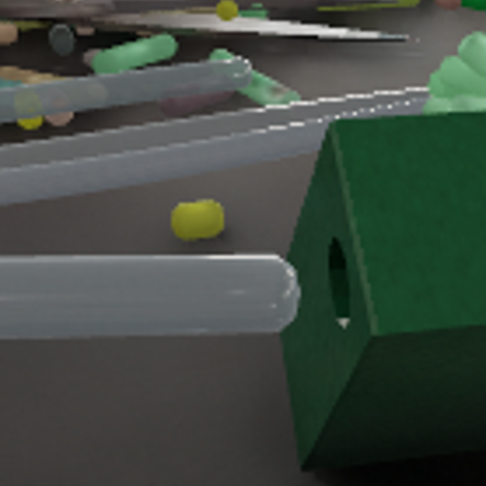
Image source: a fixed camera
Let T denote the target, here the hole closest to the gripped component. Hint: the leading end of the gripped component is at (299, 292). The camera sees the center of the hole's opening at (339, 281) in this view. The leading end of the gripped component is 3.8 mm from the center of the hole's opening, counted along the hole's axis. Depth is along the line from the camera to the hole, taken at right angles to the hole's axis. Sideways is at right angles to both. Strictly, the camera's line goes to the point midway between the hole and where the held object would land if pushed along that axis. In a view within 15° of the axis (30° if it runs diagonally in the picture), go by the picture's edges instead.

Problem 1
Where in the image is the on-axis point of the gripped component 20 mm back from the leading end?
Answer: (86, 296)
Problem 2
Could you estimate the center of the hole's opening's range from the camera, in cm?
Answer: 10.5 cm
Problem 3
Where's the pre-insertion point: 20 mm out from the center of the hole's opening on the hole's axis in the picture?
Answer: (127, 300)
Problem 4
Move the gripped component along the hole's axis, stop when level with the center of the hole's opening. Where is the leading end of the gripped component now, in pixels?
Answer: (338, 288)
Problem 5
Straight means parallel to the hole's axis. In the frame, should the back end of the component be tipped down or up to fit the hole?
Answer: down
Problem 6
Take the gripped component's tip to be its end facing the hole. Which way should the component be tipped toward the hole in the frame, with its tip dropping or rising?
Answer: rising
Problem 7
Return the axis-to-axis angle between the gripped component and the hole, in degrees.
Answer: 4 degrees
